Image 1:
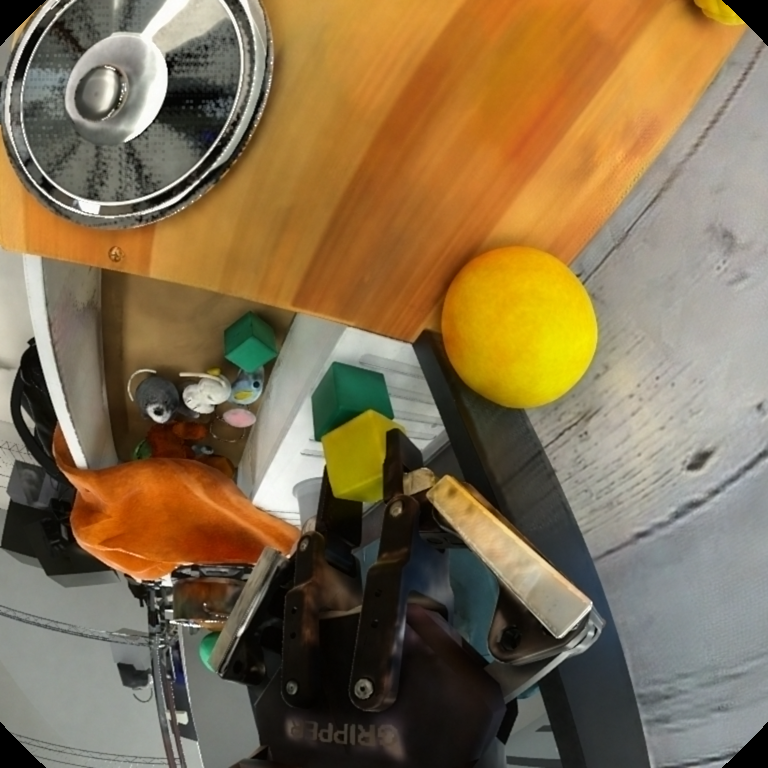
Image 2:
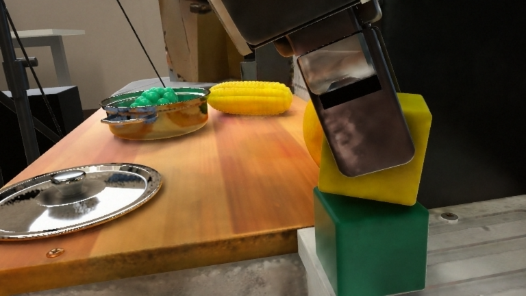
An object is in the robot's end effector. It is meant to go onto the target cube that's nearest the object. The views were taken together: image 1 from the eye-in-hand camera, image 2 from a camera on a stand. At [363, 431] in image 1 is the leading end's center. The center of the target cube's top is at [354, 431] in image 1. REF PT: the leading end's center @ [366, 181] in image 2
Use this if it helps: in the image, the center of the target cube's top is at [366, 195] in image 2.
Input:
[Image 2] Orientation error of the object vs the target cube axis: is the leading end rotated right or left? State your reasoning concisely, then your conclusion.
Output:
Leading end at [366, 181]
10 mm back along its center line: [369, 154]
If it were straight, that would be at [366, 154]
The difference has a component of 3.2 px right
At about 3.1 px/mm, that's 3.2 / 3.1 = 1.0 mm
Its rear end leans asin(1.0 / 10) = 6° that way, so its leading end points left
Final answer: Left
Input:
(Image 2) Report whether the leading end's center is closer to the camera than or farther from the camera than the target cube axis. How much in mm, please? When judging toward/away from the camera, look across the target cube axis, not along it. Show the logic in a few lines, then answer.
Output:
Image 2: leading end at [366, 181], target cube at [366, 195]
Image 1: leading end at [363, 431], target cube at [354, 431]
Let g be the gap along the axis, d the offset away from image 2's camera, and s the offset to the right in image 2
s ≈ -0.1 mm
In image 2 it looks 4.7 mm out along the axis: 0.91 g + 0.41 d = 4.7
In image 1 it looks 4.1 mm across the axis (right is positive): 0.82 d + 0.57 s = 4.1
Solving: g = 2.9 mm, d = 5.1 mm
Final answer: 5.1 mm farther
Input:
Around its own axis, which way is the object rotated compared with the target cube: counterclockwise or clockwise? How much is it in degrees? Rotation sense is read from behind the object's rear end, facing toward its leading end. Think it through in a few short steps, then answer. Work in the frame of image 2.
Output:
Across its leading end, its midline runs from [322, 175] to [412, 188]
Matched to the target cube, that would run from [323, 182] to [407, 180]
So it's rolled about 24° clockwise
Final answer: 24° clockwise
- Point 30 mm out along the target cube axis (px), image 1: [365, 488]
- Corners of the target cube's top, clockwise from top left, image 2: [312, 183], [388, 175], [431, 210], [337, 221]
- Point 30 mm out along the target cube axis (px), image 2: [367, 107]
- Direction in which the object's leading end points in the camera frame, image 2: [-0.03, 0.94, 0.33]
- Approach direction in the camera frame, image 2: [0.06, 0.95, 0.30]
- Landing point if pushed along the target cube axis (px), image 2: [366, 189]
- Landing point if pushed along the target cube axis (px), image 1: [362, 426]
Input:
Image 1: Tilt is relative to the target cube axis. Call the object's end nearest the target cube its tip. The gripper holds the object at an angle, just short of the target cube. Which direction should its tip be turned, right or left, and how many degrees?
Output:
Right, 3 degrees
